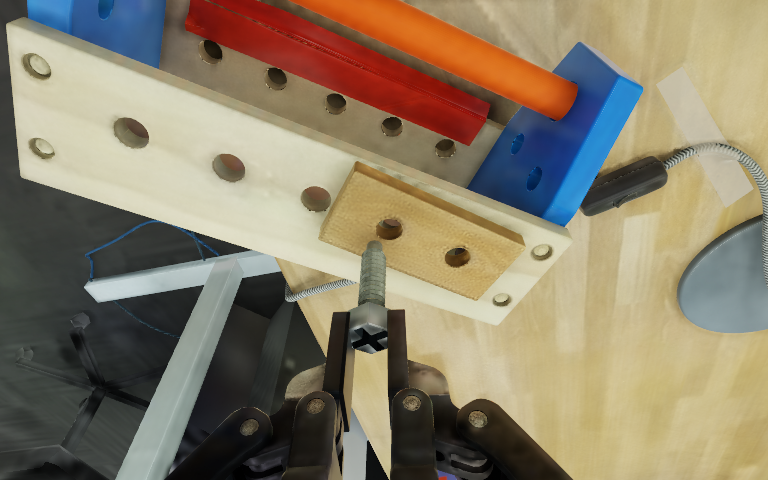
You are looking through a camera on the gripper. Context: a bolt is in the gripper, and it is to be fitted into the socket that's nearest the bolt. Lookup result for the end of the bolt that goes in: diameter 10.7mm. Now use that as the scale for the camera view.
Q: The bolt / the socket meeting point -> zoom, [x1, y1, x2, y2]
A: [310, 180, 440, 310]
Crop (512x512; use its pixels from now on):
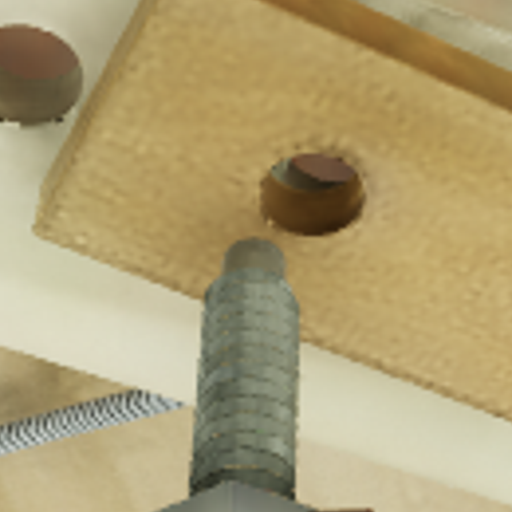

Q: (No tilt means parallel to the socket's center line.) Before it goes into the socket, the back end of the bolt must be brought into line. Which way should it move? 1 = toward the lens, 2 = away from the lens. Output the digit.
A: 1

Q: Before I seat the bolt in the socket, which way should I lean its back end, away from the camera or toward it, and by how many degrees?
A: Toward the camera, by 3 degrees.

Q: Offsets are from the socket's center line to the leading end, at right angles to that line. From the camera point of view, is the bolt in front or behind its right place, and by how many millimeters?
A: Behind, 6 mm

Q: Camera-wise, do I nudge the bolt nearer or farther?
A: nearer

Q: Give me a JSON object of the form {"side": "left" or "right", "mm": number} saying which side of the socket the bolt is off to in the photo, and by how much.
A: {"side": "left", "mm": 7}

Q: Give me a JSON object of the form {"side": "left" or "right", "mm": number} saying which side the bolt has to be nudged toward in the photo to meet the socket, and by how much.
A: {"side": "right", "mm": 7}

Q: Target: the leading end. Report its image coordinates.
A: x=254, y=258

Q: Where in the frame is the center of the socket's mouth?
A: x=312, y=197

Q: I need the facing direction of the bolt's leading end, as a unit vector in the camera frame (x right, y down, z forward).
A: [0.02, -0.67, 0.74]

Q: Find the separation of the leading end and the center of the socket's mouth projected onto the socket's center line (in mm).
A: 4 mm

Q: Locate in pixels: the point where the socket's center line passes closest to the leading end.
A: x=312, y=221

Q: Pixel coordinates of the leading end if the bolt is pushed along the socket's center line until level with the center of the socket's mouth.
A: x=255, y=234
